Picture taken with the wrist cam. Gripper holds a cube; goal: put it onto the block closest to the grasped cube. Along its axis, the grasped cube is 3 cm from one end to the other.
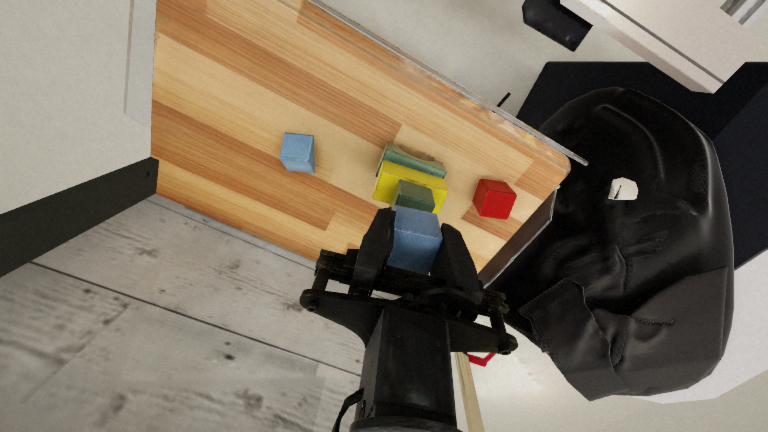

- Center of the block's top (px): (410, 215)
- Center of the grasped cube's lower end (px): (410, 226)
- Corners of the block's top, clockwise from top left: (398, 193), (436, 204), (422, 236), (386, 225)
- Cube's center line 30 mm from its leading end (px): (412, 253)
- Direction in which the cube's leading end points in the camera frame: [0.06, -0.48, 0.88]
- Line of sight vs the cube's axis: 31 degrees
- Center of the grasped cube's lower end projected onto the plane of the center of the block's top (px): (409, 210)

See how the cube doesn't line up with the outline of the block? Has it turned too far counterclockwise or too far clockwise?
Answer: counterclockwise

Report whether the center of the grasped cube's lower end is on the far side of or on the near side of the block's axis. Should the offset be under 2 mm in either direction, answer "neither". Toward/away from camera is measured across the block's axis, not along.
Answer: Near side

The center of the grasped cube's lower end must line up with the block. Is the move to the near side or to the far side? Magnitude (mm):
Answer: Far side, 4 mm

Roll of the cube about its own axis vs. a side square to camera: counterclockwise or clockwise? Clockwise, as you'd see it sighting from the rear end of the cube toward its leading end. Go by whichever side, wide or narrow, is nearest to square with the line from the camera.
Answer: Clockwise

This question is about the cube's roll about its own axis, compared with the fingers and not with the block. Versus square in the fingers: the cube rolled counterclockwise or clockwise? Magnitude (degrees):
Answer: Counterclockwise, 2 degrees
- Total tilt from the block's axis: 1 degree
